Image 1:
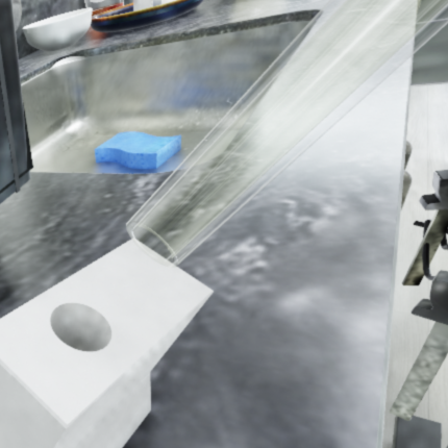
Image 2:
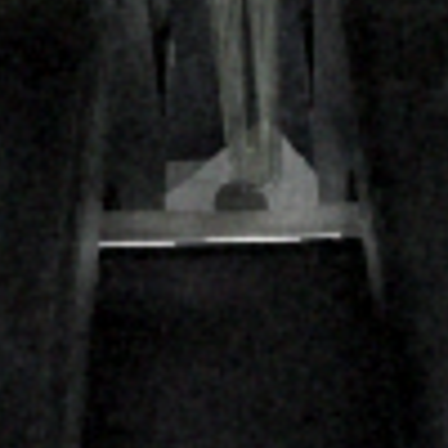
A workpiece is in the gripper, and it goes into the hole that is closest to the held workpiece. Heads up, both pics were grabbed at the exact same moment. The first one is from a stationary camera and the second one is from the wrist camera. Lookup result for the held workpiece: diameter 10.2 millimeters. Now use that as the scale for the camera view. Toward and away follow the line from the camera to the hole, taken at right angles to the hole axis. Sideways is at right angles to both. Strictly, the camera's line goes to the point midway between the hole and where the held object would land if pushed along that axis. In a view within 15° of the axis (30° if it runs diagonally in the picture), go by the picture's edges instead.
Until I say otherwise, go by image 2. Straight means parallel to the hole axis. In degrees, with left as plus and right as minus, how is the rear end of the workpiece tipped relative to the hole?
+19°

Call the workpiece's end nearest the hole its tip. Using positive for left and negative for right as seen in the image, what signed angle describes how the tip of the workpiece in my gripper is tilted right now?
-19°

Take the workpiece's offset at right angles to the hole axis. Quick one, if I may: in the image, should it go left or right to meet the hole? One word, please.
right

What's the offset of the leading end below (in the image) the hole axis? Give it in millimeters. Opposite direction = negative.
-1.4

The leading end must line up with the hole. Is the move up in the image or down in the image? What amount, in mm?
Down, 1.4 mm
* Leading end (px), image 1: (151, 244)
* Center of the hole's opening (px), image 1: (81, 325)
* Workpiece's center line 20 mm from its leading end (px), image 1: (264, 132)
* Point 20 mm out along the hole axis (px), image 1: (120, 247)
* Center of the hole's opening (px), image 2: (240, 207)
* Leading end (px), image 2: (255, 172)
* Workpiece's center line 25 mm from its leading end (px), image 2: (253, 136)
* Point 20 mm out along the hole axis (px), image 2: (270, 183)
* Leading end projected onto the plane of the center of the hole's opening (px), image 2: (223, 199)
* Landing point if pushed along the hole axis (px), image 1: (100, 333)

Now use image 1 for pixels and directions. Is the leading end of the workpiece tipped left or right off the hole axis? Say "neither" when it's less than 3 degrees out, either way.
Left

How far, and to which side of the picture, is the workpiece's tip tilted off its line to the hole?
16° to the left
